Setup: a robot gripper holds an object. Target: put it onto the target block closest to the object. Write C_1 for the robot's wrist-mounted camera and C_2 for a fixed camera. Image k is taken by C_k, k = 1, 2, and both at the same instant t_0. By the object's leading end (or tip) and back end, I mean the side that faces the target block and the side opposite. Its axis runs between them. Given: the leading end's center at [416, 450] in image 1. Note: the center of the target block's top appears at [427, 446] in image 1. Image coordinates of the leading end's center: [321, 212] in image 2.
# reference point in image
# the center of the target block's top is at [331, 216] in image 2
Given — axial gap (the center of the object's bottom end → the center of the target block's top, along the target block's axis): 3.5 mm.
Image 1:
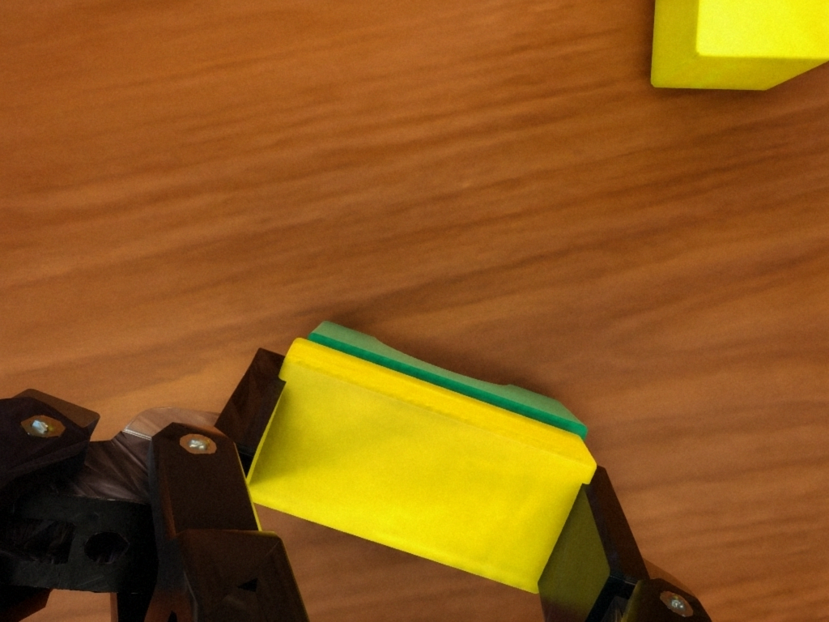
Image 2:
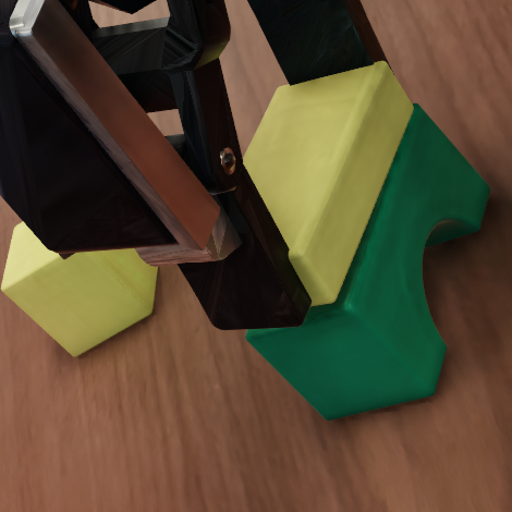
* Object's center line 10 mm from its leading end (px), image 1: [417, 470]
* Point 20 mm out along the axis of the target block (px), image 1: [431, 474]
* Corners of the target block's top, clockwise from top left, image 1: [309, 329], [591, 427], [542, 560], [262, 466]
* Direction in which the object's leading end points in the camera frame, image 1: [-0.03, -0.22, 0.98]
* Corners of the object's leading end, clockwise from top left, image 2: [307, 132], [417, 107], [336, 305], [219, 323]
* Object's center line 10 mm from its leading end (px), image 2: [298, 178]
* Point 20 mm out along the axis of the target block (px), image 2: [274, 155]
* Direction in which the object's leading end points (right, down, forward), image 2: [0.54, 0.71, 0.45]
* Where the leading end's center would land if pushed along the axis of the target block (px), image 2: [331, 223]
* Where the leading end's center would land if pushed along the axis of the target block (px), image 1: [415, 445]
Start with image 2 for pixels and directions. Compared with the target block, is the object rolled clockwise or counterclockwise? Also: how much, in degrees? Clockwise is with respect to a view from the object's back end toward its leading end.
1° clockwise
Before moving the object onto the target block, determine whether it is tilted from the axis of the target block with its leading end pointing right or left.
Left
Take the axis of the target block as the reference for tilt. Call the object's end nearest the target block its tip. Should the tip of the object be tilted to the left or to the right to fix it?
The tip should be tilted to the right.
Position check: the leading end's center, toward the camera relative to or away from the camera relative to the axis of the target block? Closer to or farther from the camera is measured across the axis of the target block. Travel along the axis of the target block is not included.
Toward
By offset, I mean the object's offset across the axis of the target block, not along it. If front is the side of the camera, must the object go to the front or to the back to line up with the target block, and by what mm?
To the back, 2.1 mm.
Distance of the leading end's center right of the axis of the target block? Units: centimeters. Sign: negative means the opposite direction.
-0.11
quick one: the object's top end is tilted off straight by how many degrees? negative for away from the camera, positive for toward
+3°
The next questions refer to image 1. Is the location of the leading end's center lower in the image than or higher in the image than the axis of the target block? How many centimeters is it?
0.02 cm higher
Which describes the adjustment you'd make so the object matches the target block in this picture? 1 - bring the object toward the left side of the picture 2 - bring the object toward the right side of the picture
2
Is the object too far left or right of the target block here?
left
